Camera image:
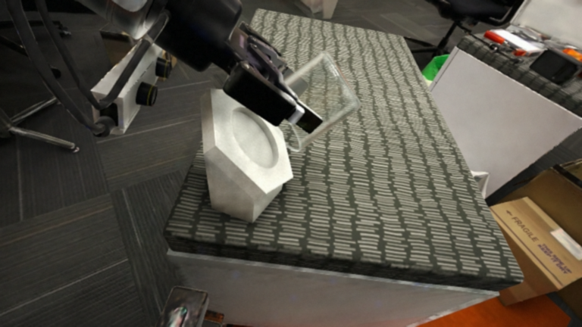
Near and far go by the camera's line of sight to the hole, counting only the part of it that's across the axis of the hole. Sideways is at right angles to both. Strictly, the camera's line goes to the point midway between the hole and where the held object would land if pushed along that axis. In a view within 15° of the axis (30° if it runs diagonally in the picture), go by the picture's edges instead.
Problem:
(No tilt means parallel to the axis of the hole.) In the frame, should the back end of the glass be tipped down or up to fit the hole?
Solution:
down

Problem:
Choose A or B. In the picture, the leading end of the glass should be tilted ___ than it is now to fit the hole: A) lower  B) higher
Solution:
B

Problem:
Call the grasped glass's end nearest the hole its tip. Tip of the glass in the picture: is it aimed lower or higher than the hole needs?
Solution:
lower

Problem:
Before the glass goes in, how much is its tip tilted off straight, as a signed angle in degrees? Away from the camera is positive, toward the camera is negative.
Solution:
-7°

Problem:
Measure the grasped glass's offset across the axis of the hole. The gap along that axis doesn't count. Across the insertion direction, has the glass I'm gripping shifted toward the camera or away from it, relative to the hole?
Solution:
It has shifted away from the camera.
